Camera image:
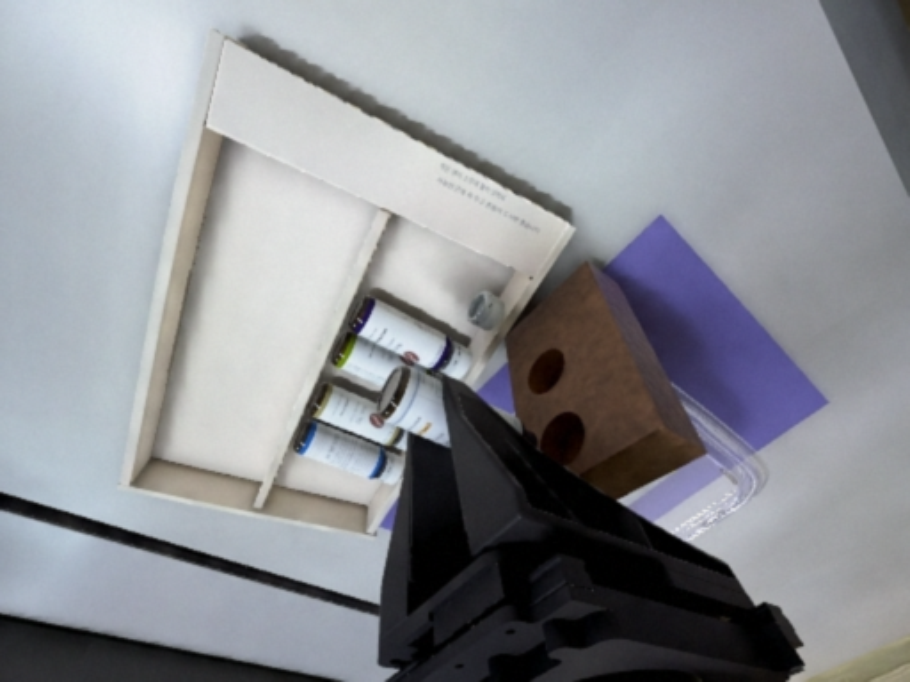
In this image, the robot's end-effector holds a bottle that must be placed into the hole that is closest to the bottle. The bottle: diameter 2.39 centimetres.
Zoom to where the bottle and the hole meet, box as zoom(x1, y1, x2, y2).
zoom(360, 340, 670, 650)
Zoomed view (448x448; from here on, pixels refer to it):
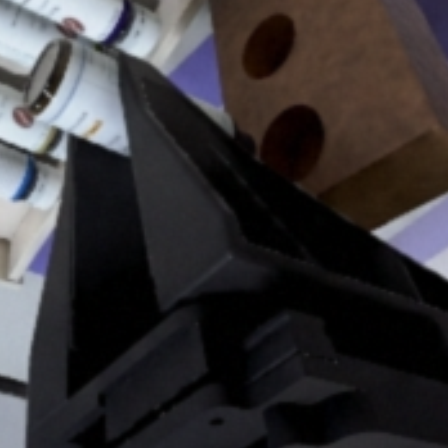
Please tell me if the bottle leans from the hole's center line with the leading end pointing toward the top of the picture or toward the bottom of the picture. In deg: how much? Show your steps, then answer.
Leading end at [237, 159]
50 mm back along its center line: [102, 99]
If it were straight, that would be at [106, 98]
The difference has a component of 3.0 px toward the bottom of the picture
At about 3.54 px/mm, that's 3.0 / 3.54 = 0.8 mm
Its back end leans asin(0.8 / 50) = 1° that way, so its leading end points toward the top of the picture
Answer: Up, 1 degree
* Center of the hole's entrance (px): [290, 144]
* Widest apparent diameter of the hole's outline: 86 px
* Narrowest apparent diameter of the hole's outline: 59 px
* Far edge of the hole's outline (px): [264, 133]
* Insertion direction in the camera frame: [0.81, 0.45, 0.38]
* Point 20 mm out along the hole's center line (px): [244, 121]
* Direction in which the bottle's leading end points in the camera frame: [0.83, 0.43, 0.34]
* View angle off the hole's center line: 49 degrees
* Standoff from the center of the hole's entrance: 14.2 mm
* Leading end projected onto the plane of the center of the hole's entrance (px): [270, 174]
